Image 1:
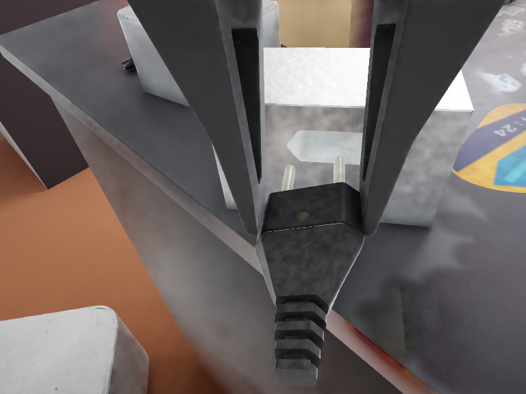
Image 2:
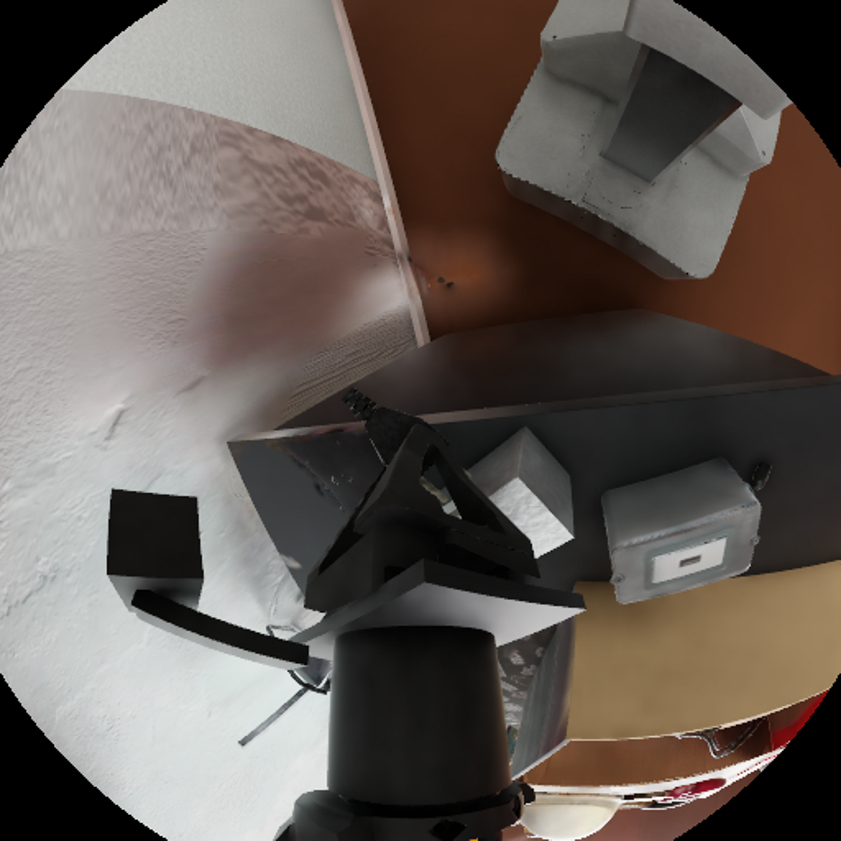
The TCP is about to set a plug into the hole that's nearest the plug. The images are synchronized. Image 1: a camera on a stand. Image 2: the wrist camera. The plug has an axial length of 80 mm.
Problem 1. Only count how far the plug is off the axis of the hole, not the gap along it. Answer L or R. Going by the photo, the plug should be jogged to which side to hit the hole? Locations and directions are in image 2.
L
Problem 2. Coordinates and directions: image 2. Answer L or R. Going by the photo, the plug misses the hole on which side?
R
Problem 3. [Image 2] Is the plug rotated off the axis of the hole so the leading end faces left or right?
Right
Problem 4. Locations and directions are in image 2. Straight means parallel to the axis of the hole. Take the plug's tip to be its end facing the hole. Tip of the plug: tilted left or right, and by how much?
Right by 4°
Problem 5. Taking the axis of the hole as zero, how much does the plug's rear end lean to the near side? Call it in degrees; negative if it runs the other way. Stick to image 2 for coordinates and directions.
1
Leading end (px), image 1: (314, 162)
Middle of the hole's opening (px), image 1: (333, 147)
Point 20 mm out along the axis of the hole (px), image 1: (328, 184)
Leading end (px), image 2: (458, 490)
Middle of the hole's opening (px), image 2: (453, 505)
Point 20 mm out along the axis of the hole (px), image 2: (427, 480)
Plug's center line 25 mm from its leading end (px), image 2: (424, 461)
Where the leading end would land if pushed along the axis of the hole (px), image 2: (463, 495)
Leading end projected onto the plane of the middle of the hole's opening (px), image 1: (315, 156)
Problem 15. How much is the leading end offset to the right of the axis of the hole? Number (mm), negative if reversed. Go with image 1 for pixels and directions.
-6.1
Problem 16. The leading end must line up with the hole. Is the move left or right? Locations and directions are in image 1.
Right
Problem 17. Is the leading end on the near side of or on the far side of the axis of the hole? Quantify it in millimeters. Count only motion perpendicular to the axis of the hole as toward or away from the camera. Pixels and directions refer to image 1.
5.0 mm to the far side
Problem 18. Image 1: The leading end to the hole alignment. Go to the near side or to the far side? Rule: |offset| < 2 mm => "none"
Near side
